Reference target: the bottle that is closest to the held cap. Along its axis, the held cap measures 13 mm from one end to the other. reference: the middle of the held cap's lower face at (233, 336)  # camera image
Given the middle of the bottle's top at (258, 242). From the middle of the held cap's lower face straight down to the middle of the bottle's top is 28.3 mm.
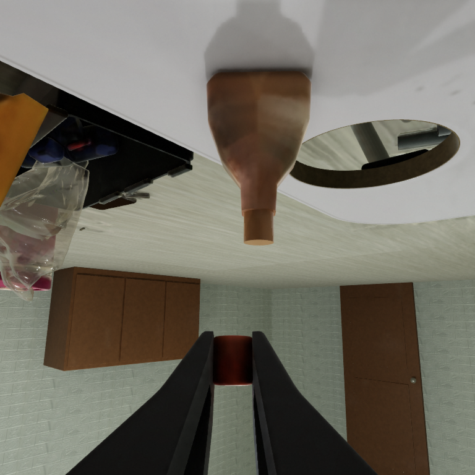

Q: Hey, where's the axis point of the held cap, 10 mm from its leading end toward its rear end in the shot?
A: (232, 372)

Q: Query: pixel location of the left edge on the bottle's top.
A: (243, 242)

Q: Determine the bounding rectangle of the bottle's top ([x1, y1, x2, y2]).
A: [243, 239, 273, 245]

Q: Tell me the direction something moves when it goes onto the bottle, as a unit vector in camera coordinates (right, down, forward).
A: [0.01, -0.98, 0.21]

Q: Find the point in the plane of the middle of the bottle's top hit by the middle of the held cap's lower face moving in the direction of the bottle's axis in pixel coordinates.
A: (234, 244)

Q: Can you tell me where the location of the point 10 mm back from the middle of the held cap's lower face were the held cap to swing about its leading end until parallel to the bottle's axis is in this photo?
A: (232, 372)

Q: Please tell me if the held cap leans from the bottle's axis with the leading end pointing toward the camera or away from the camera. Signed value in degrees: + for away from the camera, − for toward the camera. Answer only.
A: 9

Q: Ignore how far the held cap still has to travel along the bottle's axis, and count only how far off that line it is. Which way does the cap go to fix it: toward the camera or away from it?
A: Toward the camera, 2.8 mm.

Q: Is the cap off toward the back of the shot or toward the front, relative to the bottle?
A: Toward the back
